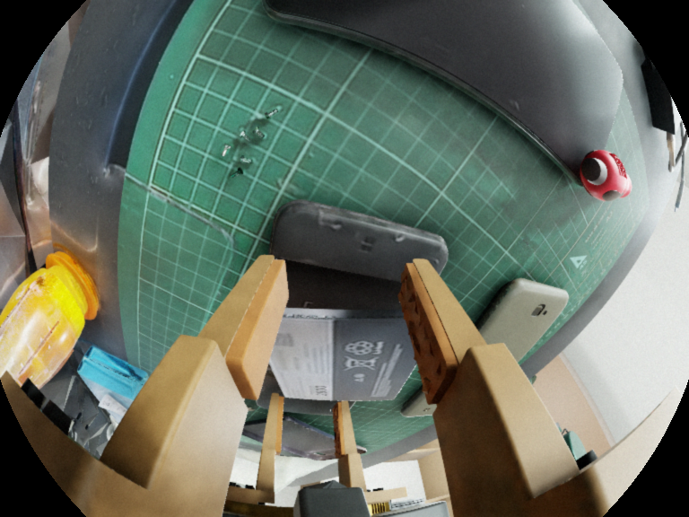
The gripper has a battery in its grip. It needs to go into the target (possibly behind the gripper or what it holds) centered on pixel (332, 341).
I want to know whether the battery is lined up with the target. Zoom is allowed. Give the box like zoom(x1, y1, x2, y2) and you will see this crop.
zoom(200, 170, 490, 460)
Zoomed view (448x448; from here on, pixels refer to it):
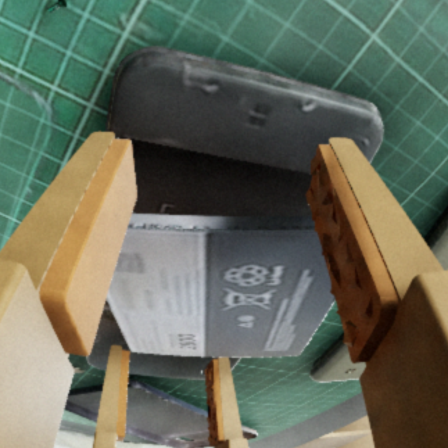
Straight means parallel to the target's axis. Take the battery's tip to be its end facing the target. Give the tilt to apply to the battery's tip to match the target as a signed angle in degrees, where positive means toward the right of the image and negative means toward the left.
-5°
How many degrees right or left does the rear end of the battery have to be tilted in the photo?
5° right.
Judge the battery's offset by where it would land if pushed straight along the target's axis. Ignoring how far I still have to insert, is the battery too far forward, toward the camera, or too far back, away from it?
It's too far forward.
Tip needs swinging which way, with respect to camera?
Away from the camera.
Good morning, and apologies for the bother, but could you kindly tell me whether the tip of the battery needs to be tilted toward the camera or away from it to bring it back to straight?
Away
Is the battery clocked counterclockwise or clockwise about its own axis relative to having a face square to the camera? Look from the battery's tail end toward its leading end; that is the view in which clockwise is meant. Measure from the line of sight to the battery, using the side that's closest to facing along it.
Clockwise
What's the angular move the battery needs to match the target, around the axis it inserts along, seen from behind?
14 degrees clockwise
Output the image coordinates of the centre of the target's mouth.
[204, 266]
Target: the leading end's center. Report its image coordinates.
[219, 301]
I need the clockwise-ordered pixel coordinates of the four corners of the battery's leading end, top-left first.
[77, 203], [373, 213], [299, 347], [131, 342]
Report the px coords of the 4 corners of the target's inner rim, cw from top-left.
[116, 135], [355, 181], [255, 335], [94, 318]
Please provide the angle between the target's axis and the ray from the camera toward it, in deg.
51
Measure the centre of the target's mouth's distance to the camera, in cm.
11.9 cm
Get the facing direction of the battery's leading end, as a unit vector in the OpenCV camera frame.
[0.01, -0.64, 0.77]
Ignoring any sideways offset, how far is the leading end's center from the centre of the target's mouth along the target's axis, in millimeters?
16 mm
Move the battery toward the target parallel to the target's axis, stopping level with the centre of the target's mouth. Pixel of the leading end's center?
[215, 257]
